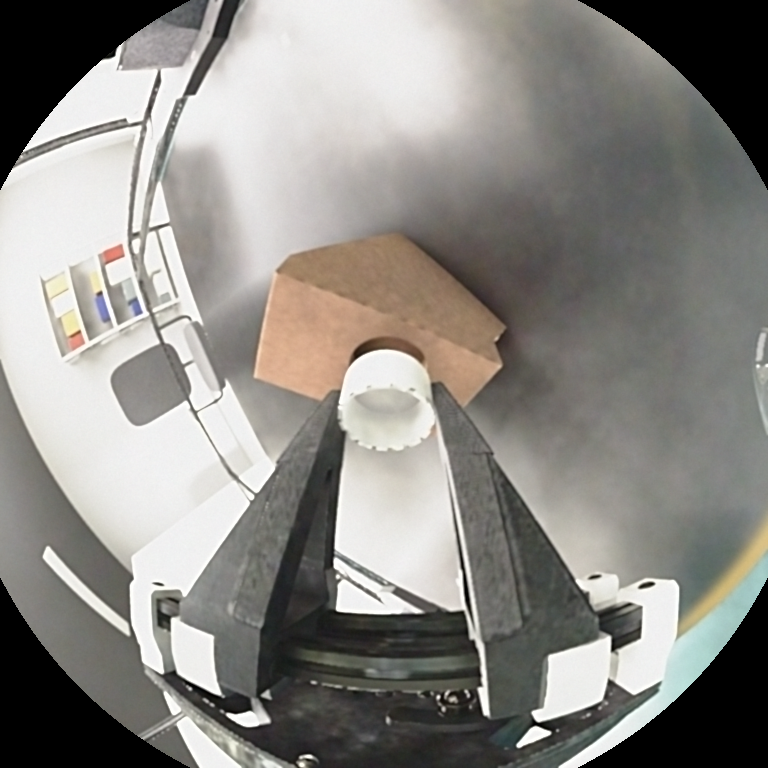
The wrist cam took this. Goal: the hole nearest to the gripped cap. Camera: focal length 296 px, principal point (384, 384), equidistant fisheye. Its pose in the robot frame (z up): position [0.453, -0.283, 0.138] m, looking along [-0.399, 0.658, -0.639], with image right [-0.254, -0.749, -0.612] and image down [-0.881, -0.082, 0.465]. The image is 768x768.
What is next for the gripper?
Swing the gripped cap's back end 3.6 degrees away from the camera, pivoting on its leading end. Shift the gripped cap 3.8 mm away from the camera. Then guide it straight in.
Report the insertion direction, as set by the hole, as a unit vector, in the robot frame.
[0.31, 0.49, -0.81]
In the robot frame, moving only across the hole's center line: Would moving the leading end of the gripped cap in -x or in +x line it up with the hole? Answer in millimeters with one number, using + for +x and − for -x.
-3.3
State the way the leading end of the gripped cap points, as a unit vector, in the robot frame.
[0.26, 0.52, -0.81]
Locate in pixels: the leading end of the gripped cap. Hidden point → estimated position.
(387, 383)
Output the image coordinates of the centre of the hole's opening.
(387, 368)
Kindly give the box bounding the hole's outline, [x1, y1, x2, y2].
[348, 336, 427, 395]
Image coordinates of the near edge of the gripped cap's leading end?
(390, 349)
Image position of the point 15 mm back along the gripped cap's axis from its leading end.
(386, 413)
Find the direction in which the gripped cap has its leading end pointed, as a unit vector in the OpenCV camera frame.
[0.04, -0.65, 0.76]
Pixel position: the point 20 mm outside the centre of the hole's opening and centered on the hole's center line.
(385, 406)
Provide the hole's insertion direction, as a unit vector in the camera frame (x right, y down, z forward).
[0.05, -0.69, 0.72]
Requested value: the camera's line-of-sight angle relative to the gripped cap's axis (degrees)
40.3 degrees
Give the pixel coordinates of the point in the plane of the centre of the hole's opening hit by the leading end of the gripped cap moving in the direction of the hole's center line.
(389, 361)
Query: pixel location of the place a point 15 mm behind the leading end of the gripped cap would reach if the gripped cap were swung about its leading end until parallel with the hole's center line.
(385, 415)
